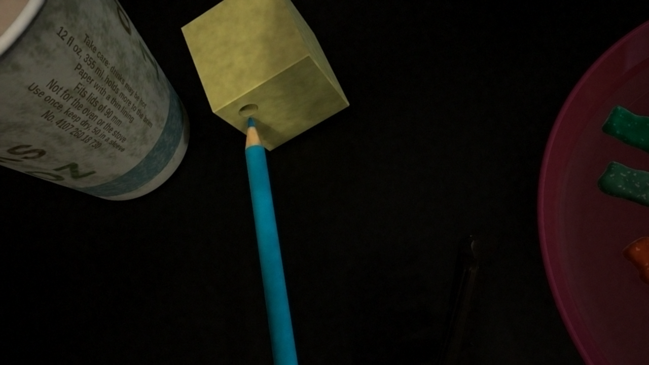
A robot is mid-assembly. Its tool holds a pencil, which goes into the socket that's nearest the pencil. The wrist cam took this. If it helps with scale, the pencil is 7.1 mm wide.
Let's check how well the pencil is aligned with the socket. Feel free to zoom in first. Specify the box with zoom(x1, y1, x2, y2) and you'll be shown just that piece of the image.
zoom(210, 90, 310, 190)
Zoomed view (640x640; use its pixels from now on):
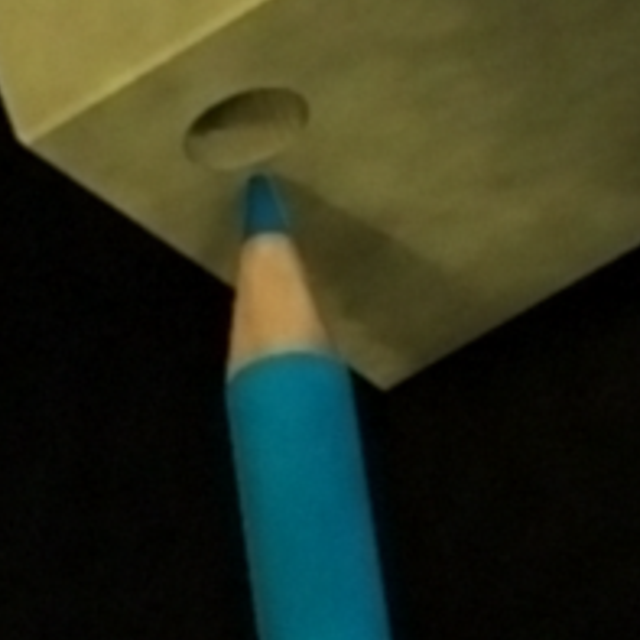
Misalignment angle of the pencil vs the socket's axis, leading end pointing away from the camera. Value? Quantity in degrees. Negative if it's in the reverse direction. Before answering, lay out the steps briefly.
If it were straight, the pencil would be seen about 59° from end-on
It's seen about 55° from end-on
Its tail end leans 59 - 55 = 4° nearer to the camera, so its leading end points further from the camera
Answer: 4
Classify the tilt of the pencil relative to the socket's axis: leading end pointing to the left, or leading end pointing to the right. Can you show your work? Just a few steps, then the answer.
Leading end at (257, 176)
20 mm back along its center line: (299, 465)
If it were straight, that would be at (372, 457)
The difference has a component of 70.3 px to the left
At about 17.67 px/mm, that's 70.3 / 17.67 = 4.0 mm
Its tail end leans asin(4.0 / 20) = 12° that way, so its leading end points to the right
Answer: right
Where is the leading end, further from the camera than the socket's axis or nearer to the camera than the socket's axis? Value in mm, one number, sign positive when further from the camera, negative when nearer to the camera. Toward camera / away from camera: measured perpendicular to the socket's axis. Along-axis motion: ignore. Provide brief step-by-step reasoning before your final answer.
Leading end at (257, 176), socket at (246, 128)
Gap along the axis ≈ 0.7 mm
Pushed straight in, it lands at (253, 165)
Its miss has a component of 37.2 px further from the camera
Scale that way ≈ 9.02 px/mm
Offset = 37.2 / 9.02 = 4.1 mm
Answer: 4.1
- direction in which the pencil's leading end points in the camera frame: [-0.18, -0.88, 0.45]
